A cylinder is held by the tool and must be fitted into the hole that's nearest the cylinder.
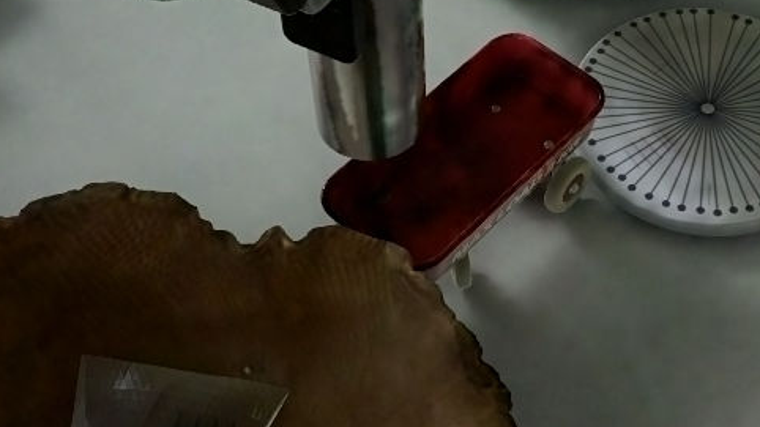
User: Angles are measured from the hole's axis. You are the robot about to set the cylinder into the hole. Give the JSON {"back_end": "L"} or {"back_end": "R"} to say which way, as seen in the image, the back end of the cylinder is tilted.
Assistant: {"back_end": "R"}
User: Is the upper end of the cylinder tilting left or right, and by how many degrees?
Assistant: Right, 2 degrees
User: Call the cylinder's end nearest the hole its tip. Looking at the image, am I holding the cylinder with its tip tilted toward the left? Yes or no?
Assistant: Yes
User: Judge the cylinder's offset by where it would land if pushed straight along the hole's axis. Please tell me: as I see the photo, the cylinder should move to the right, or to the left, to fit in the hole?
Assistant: To the right
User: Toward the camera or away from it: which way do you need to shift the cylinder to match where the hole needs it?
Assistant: Away
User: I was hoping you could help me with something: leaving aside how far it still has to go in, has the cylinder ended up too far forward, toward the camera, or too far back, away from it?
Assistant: forward
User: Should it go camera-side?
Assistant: No.
